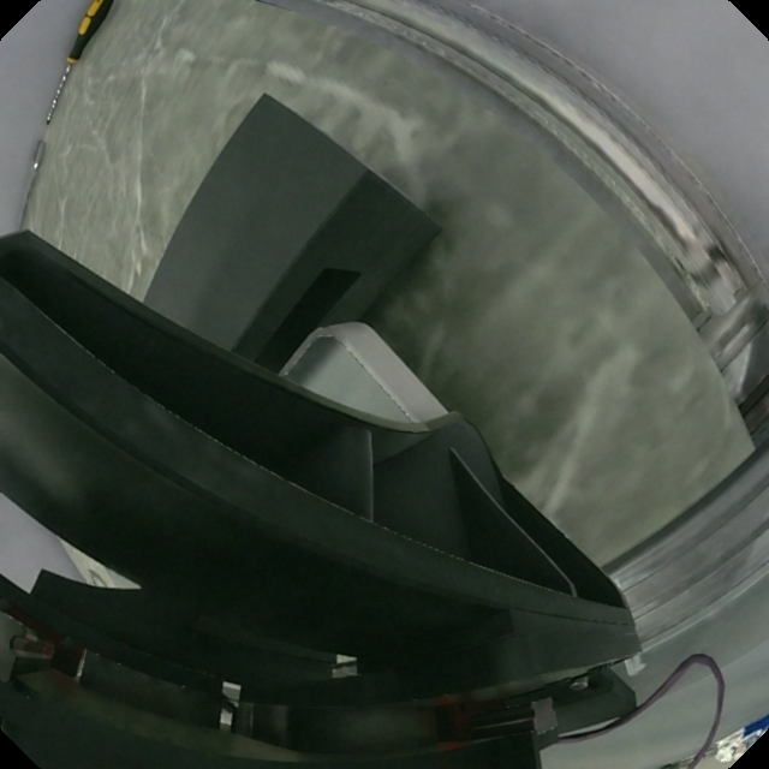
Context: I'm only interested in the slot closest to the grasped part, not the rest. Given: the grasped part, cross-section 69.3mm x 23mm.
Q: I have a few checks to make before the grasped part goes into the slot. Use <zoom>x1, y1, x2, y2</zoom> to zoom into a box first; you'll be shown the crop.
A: <zoom>110, 180, 460, 530</zoom>
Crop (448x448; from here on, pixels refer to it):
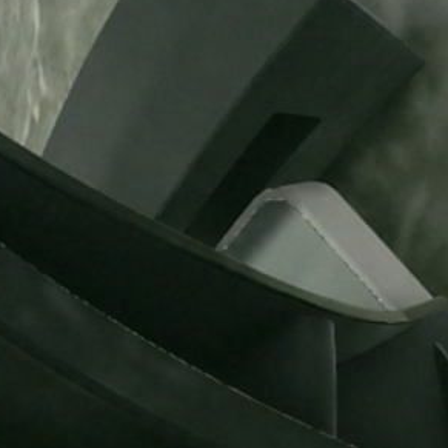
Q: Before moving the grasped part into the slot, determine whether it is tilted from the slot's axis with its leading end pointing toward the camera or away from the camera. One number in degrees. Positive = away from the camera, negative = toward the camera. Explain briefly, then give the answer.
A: If it were straight, the grasped part would be seen about 76° from end-on
It's seen about 76° from end-on
Its back end leans 76 - 76 = 0°
Final answer: 0
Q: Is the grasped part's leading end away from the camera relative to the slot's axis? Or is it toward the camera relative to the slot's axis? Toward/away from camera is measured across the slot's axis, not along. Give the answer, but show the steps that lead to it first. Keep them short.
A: Leading end at (226, 254), slot at (215, 222)
Gap along the axis ≈ 3.2 mm
Pushed straight in, it lands at (219, 245)
Its miss has a component of 20.5 px away from the camera
Scale that way ≈ 1.02 px/mm
Offset = 20.5 / 1.02 = 20.1 mm
Final answer: away
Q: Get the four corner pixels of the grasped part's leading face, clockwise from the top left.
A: (264, 185), (306, 177), (201, 301), (157, 324)
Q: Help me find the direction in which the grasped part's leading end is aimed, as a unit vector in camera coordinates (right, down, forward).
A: [-0.67, -0.74, 0.06]
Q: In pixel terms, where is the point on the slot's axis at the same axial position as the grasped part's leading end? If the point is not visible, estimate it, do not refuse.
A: (223, 231)
